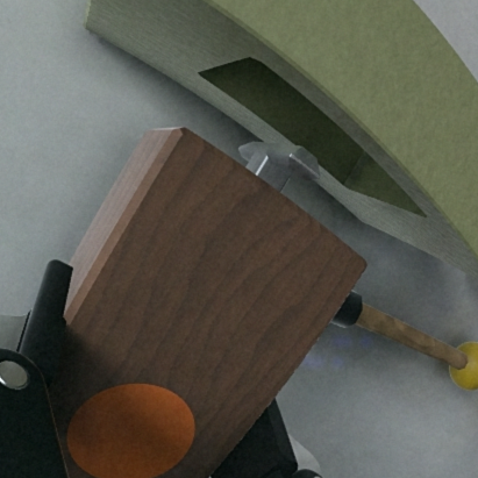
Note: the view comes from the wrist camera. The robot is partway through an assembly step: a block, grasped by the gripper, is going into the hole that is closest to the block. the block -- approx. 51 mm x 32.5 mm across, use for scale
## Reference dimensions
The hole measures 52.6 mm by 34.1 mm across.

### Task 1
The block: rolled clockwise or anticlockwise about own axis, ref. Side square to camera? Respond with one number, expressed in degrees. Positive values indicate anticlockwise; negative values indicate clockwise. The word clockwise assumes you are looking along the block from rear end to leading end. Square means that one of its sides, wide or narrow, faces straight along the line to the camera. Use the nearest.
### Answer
-24
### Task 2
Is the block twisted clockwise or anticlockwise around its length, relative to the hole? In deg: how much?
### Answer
Anticlockwise, 2°
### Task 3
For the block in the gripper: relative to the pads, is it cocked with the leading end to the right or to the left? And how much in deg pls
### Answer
0°
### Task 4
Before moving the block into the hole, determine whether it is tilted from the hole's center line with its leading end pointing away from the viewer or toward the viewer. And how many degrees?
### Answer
Away, 1°
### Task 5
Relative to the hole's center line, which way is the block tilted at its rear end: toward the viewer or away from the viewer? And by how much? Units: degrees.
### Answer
Toward, 1°
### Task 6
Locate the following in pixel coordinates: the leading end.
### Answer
[282, 148]
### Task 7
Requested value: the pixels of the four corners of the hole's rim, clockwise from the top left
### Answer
[195, 73], [253, 55], [430, 219], [346, 188]
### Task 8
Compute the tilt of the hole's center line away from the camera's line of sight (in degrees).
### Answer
76°
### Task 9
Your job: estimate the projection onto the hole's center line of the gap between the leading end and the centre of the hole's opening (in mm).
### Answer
6 mm
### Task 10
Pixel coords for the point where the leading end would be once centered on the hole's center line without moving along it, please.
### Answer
[300, 159]
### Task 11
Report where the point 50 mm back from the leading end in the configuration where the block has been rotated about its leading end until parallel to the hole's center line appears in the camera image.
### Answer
[164, 331]
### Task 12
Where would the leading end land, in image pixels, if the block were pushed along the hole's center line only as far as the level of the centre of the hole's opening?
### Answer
[295, 126]
